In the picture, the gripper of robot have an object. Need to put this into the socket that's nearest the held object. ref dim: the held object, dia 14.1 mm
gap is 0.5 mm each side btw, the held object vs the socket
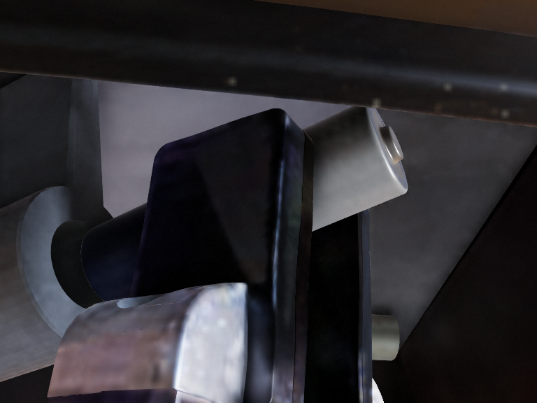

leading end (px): (109, 267)
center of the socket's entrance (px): (85, 264)
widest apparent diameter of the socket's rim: 94 px
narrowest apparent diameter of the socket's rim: 60 px
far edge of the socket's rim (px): (112, 254)
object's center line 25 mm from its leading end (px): (239, 210)
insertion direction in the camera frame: [-0.87, 0.34, 0.35]
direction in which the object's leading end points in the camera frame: [-0.87, 0.38, 0.33]
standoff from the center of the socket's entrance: 2 mm
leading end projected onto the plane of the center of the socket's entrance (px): (100, 271)
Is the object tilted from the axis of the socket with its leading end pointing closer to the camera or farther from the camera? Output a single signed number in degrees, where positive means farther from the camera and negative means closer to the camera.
-1
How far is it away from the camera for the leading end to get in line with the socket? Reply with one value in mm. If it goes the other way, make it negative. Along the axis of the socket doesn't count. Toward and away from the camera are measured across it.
-3
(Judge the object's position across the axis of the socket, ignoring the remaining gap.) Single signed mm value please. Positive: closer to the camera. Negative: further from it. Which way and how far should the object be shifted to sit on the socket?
3
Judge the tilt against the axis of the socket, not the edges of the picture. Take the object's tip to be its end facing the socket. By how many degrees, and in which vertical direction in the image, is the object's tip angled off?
2° down
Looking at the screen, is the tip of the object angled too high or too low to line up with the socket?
Too low
